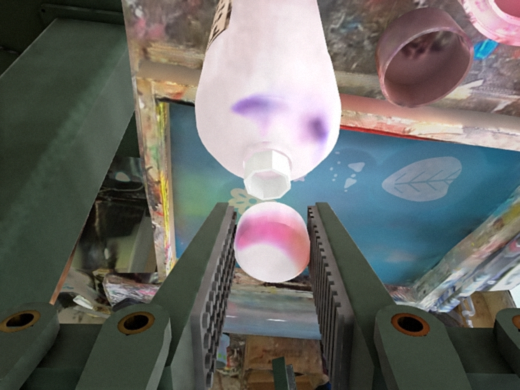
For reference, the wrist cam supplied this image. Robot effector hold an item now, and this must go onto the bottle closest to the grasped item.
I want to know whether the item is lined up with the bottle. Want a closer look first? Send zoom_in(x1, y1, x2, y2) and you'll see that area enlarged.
zoom_in(170, 70, 390, 290)
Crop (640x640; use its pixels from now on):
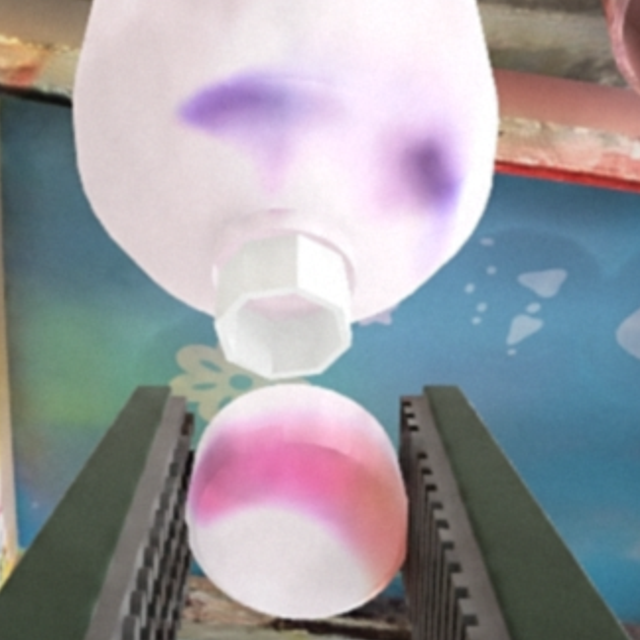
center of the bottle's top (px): (282, 335)
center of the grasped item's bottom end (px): (296, 476)
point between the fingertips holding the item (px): (296, 478)
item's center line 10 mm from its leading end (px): (296, 511)
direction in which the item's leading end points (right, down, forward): [0.03, -0.33, 0.94]
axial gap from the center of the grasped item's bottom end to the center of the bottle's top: 34.1 mm
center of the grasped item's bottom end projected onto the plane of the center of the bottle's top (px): (298, 296)
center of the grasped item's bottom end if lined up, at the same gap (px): (278, 513)
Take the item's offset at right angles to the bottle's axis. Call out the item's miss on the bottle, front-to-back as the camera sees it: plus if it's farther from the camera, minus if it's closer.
-9.0 mm
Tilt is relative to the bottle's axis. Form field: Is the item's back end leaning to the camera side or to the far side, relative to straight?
The back end leans 30° to the camera side.
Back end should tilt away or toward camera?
away
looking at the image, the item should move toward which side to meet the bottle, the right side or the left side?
the left side
